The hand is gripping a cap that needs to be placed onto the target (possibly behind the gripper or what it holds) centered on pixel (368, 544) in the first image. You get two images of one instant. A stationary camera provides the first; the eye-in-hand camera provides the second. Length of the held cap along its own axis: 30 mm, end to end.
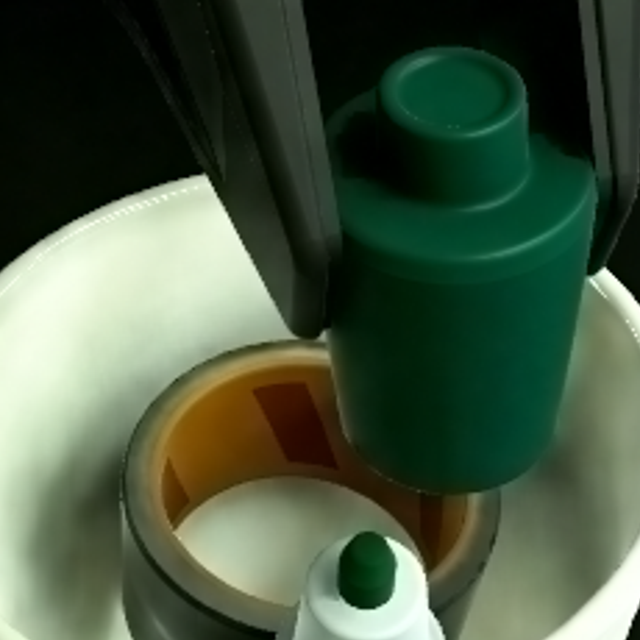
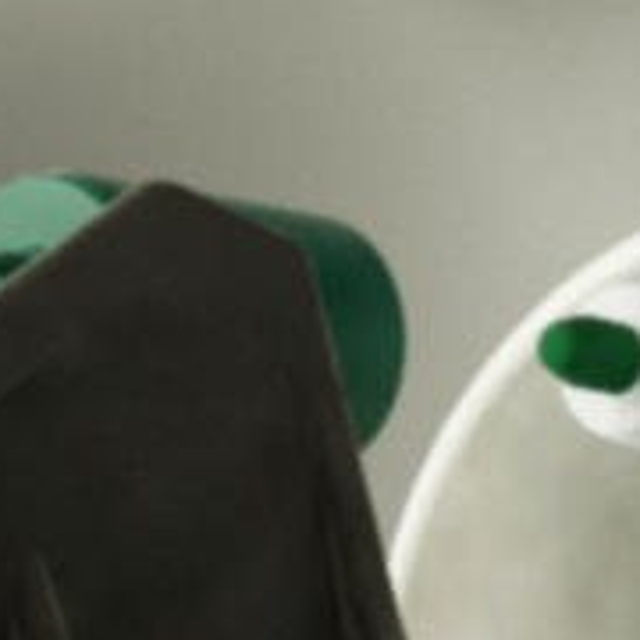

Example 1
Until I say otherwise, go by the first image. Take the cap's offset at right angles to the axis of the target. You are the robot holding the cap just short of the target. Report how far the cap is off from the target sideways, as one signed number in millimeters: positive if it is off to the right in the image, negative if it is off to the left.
+6 mm
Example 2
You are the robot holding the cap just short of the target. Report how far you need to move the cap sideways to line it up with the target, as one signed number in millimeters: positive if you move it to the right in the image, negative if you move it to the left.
-6 mm
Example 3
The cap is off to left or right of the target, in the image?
Right
